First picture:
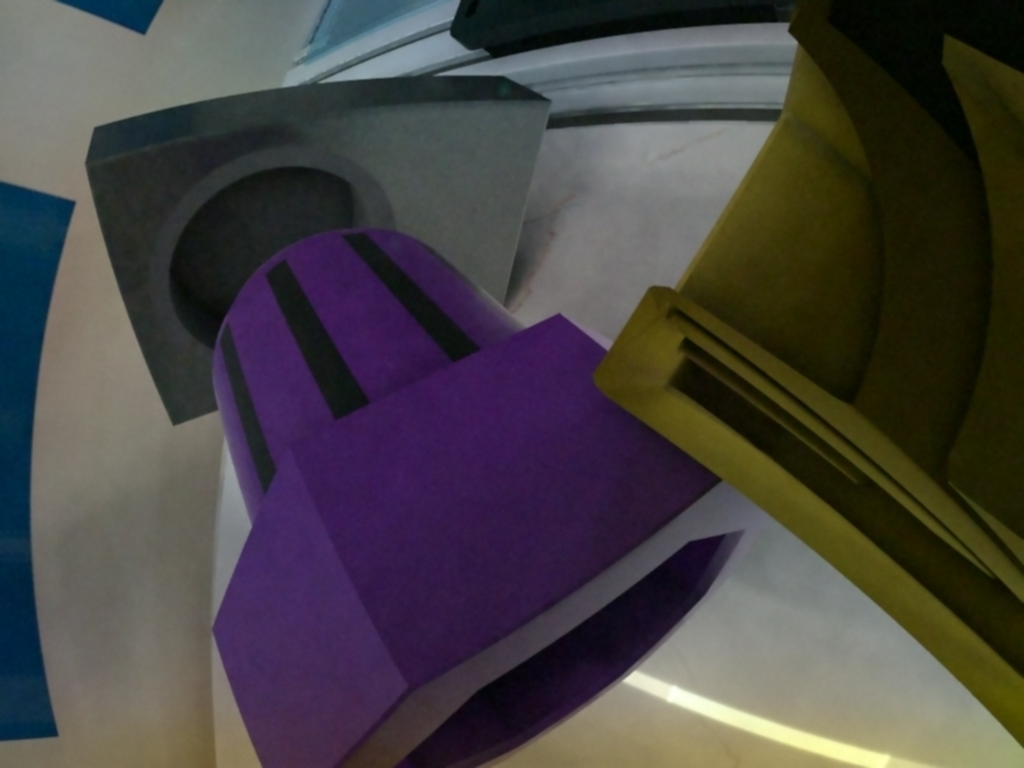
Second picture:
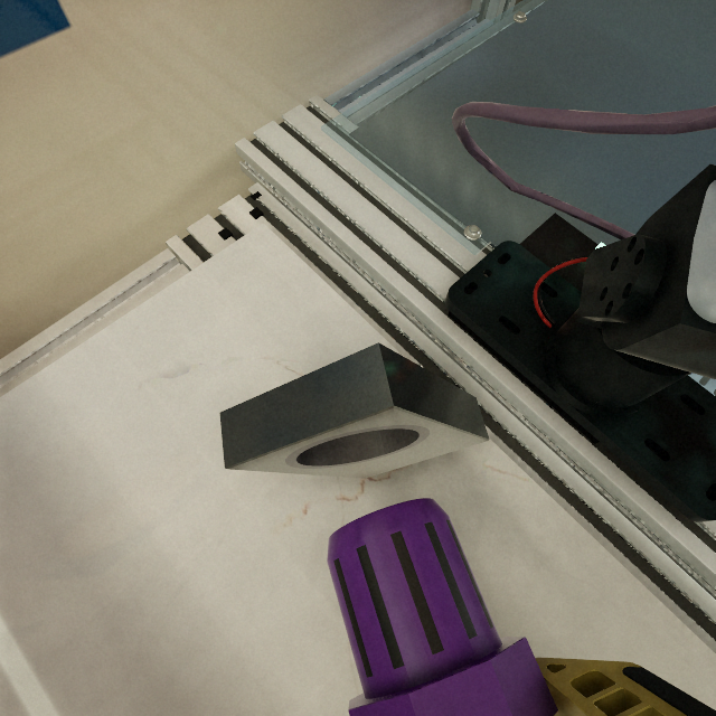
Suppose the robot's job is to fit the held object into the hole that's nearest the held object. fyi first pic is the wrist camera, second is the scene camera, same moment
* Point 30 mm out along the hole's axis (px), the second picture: (373, 521)
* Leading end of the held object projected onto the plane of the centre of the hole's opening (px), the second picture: (367, 448)

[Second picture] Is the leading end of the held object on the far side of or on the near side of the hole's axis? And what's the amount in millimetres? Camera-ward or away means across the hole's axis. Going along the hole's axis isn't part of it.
Far side, 2.6 mm

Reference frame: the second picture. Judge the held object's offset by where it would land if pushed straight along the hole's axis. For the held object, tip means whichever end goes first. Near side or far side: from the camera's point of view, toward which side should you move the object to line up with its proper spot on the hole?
Near side

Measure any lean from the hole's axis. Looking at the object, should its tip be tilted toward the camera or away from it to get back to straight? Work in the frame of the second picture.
toward
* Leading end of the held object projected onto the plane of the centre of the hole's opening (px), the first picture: (294, 260)

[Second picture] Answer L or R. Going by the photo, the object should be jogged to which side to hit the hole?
L
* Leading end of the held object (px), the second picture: (382, 520)
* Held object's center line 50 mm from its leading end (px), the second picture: (429, 656)

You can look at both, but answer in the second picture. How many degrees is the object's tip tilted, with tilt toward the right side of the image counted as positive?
-8°

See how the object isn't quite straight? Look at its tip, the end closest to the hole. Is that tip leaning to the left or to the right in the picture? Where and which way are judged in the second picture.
Left
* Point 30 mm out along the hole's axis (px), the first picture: (317, 351)
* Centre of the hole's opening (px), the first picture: (278, 271)
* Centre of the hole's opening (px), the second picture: (358, 449)
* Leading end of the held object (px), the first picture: (336, 339)
